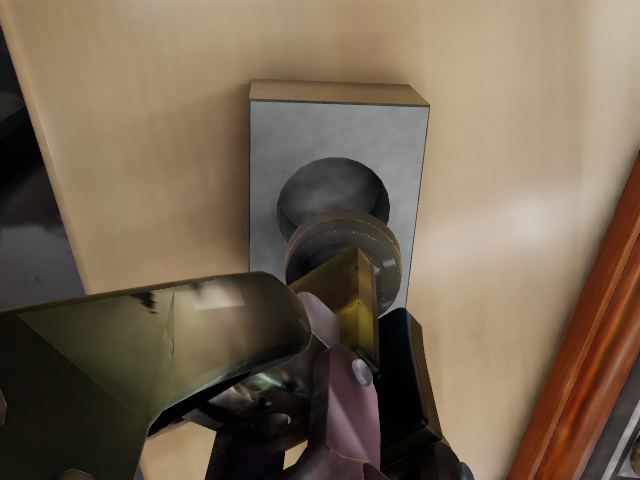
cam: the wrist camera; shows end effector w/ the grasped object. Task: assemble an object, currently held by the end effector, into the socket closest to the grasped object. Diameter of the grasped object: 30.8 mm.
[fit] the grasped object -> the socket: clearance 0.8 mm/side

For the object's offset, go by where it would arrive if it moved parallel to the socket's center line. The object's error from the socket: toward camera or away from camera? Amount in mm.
Away from camera, 8 mm.
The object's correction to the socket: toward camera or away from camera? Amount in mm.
Toward camera, 8 mm.
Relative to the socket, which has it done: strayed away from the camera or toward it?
away
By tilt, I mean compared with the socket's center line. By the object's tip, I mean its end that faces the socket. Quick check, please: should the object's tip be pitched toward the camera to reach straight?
No
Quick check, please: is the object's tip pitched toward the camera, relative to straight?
Yes
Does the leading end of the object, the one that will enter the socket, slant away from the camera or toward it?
toward
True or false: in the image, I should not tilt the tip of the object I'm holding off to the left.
False
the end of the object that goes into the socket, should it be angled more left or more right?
left
